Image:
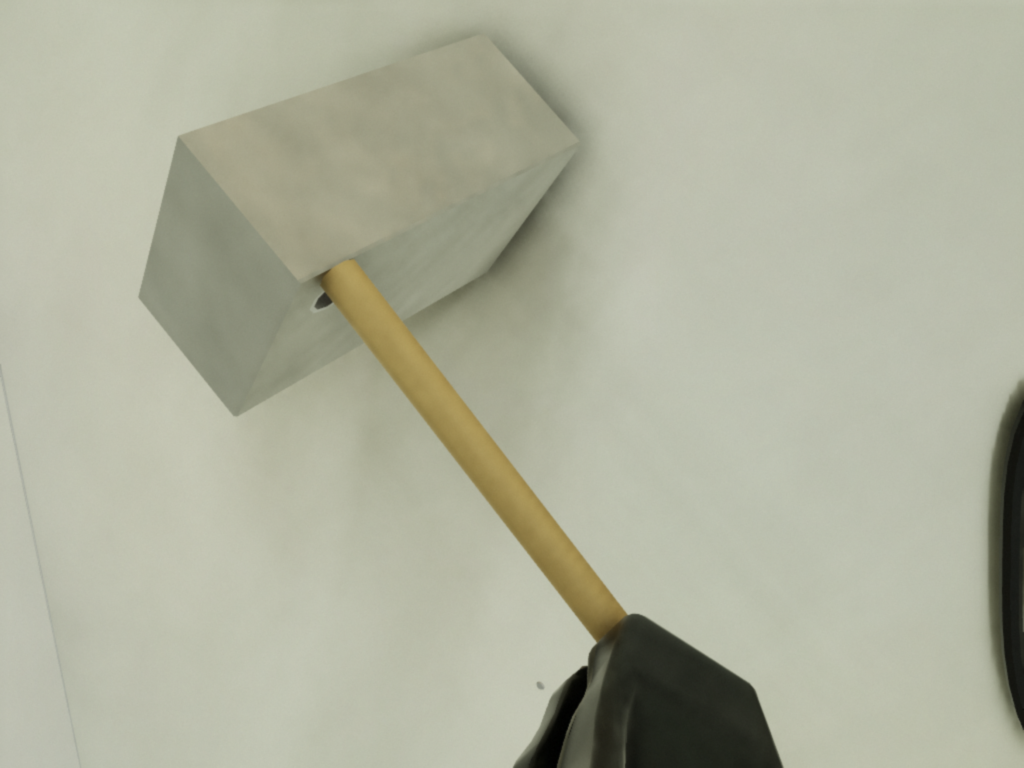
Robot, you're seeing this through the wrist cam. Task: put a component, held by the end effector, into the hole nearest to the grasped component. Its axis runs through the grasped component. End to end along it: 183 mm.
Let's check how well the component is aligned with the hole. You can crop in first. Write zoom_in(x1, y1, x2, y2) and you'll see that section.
zoom_in(250, 200, 530, 480)
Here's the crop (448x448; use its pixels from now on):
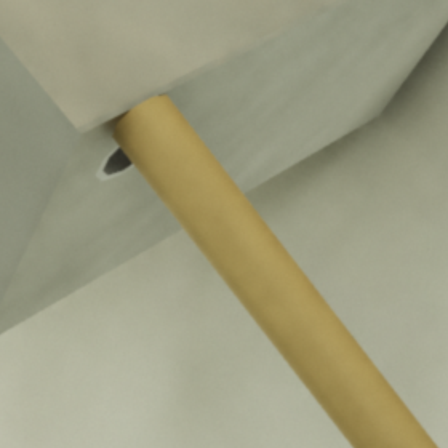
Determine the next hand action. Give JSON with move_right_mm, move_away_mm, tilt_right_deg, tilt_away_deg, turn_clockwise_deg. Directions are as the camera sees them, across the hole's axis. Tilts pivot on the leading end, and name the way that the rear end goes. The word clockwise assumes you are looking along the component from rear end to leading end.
{"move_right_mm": -2.5, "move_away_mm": 7.8, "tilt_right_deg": 2, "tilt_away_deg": 5, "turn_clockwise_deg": 0}
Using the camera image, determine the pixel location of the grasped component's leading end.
[142, 118]
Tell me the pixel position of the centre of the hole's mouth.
[134, 149]
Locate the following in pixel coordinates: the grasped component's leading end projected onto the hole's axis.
[137, 153]
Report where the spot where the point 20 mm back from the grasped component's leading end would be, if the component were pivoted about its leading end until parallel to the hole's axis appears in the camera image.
[276, 279]
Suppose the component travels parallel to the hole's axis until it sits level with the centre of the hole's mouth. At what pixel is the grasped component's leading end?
[138, 114]
